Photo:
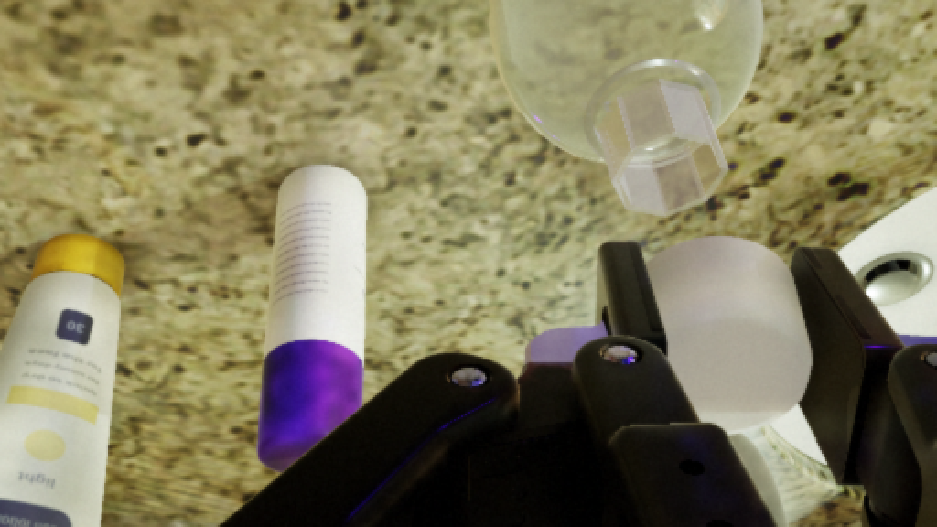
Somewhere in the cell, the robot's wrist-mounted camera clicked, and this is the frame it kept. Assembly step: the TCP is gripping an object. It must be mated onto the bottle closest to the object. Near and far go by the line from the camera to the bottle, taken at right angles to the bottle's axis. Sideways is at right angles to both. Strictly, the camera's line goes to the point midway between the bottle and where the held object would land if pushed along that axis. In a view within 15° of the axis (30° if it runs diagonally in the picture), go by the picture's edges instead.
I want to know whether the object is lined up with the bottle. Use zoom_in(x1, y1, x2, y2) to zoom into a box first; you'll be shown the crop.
zoom_in(440, 0, 920, 480)
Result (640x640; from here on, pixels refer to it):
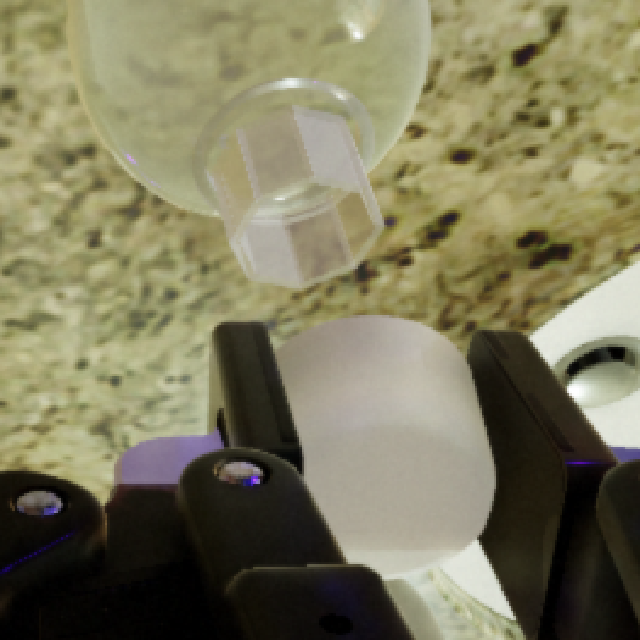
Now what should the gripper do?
Swing the object's back end 5 degrees right and 11 degrees away from the camera, pivoting on its leading end. Move the object 0.32 cm away from the camera. Then guide it straight on.
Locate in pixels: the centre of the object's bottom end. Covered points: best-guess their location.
[360, 400]
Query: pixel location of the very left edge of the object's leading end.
[252, 425]
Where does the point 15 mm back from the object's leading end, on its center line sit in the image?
[375, 485]
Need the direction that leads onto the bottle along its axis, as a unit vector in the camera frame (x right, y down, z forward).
[-0.08, -0.74, 0.67]
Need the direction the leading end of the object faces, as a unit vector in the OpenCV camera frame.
[0.06, -0.64, 0.77]
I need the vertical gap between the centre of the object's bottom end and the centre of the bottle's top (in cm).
3.38 cm
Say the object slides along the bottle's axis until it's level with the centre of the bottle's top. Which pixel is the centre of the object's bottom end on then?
[303, 219]
